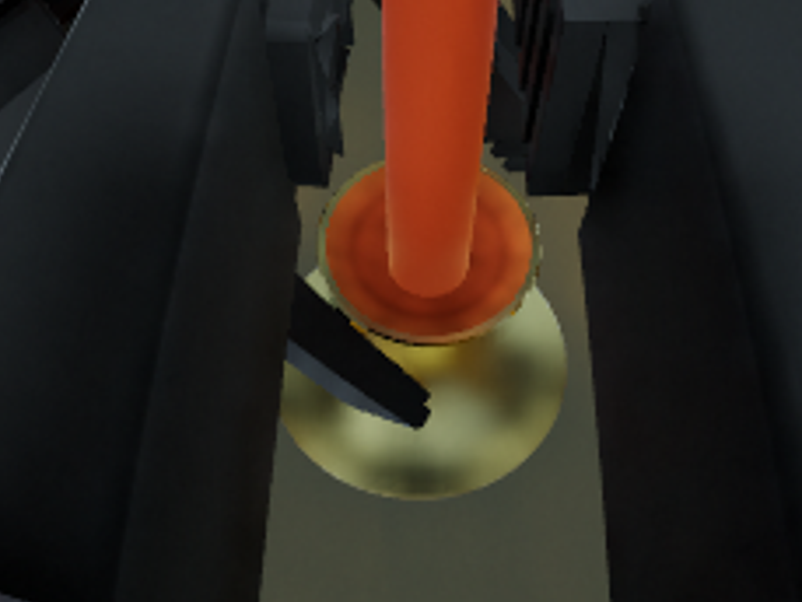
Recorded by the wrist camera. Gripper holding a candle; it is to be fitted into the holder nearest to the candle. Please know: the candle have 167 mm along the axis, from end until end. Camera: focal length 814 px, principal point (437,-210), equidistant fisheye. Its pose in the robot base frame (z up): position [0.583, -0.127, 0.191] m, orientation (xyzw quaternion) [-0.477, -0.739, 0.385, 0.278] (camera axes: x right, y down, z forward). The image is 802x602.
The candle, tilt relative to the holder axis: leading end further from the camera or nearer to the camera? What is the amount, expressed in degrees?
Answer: nearer, 3°
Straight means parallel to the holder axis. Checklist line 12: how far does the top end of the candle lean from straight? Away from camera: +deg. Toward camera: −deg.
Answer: 3°
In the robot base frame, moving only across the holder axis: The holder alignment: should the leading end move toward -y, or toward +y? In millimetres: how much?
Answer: -y, 2 mm
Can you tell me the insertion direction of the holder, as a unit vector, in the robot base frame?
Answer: [0.00, 0.00, -1.00]
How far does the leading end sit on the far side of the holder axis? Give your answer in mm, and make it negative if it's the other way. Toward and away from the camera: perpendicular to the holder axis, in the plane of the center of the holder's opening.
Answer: -6
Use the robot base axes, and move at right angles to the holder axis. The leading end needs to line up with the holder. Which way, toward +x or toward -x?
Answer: -x
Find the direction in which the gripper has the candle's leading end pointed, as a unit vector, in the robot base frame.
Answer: [0.05, 0.04, -1.00]
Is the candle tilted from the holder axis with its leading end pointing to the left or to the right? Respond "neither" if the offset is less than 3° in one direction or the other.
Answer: neither
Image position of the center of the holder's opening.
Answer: (428,242)
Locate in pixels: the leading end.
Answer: (428,265)
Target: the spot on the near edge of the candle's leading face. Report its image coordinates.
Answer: (425,299)
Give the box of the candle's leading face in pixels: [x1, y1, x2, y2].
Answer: [388, 233, 467, 299]
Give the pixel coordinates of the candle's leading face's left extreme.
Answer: (389,262)
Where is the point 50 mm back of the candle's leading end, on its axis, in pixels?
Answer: (437,48)
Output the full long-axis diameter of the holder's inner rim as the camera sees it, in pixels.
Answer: 198 px
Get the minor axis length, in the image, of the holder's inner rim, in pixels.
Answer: 170 px
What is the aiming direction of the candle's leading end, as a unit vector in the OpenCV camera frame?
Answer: [-0.03, 0.87, 0.50]
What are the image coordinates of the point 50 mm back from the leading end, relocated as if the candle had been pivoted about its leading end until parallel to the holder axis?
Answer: (445,71)
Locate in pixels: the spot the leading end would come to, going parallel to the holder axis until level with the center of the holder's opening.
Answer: (427,274)
